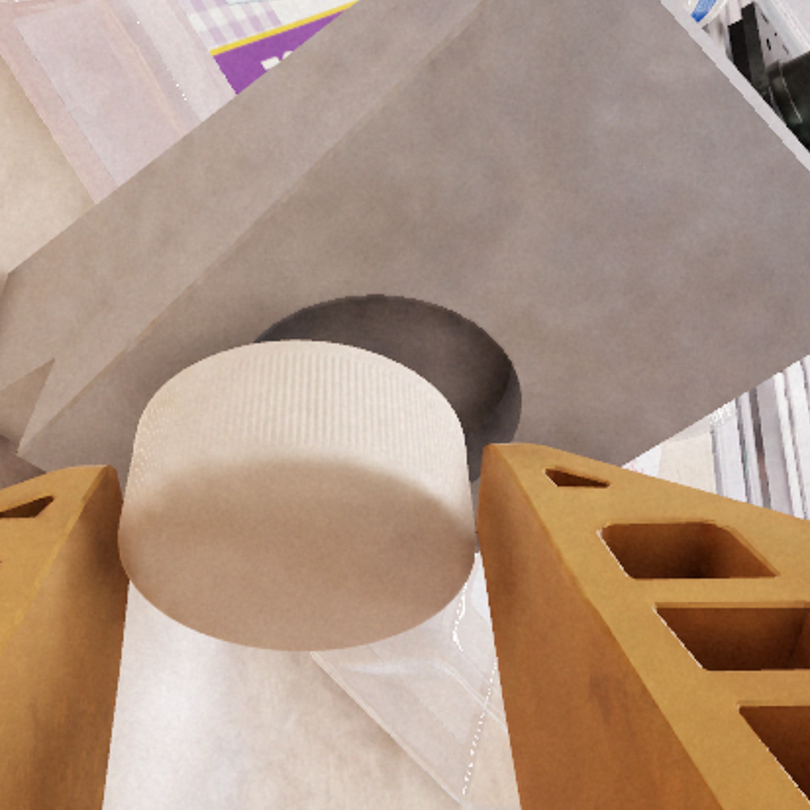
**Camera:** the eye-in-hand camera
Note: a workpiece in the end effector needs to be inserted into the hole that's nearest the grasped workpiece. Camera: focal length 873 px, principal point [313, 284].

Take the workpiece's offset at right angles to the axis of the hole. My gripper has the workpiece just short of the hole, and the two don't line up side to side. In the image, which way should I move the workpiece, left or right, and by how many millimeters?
Right, 8.4 mm

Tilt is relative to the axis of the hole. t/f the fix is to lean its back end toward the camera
true

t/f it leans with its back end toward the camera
false

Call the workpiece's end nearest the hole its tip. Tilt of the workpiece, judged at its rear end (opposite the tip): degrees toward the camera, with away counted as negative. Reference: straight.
-4°

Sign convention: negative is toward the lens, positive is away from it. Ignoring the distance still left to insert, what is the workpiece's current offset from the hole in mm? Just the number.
-4.9

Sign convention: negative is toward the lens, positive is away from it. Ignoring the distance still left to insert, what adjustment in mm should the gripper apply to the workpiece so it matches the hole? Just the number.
4.9
